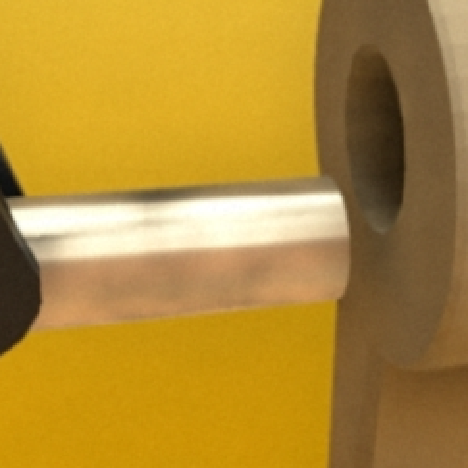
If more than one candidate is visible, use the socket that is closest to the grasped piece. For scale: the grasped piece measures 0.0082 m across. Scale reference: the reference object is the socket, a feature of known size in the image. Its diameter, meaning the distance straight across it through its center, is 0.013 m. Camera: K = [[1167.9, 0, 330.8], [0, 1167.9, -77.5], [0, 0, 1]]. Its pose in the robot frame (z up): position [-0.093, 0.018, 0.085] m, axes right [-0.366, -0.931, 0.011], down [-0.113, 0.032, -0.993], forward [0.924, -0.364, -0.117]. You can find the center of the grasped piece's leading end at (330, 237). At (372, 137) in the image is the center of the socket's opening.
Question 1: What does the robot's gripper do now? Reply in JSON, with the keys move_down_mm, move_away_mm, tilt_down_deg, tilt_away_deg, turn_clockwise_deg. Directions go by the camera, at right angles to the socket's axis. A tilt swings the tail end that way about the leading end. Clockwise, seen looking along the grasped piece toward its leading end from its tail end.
{"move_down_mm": -6.5, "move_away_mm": -2.4, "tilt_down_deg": 1, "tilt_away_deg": 1, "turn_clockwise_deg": 0}
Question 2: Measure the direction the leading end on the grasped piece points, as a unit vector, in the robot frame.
[-0.07, -1.00, -0.02]
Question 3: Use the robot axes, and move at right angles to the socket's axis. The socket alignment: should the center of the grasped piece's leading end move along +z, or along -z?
+z
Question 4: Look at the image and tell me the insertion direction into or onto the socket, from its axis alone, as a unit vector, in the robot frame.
[-0.08, -1.00, 0.00]
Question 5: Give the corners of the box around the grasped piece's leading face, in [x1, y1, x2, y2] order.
[313, 176, 349, 298]
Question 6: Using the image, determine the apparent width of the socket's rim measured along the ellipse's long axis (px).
190
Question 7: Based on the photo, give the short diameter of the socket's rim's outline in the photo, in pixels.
58
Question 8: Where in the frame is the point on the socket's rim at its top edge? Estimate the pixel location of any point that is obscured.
(363, 42)
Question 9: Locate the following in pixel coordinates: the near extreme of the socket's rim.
(404, 130)
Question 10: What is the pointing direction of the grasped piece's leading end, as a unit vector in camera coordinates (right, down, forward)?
[0.95, 0.00, 0.30]
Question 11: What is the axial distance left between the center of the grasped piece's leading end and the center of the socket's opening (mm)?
3.0
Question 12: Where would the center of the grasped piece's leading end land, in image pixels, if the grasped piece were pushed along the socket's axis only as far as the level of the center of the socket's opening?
(371, 232)
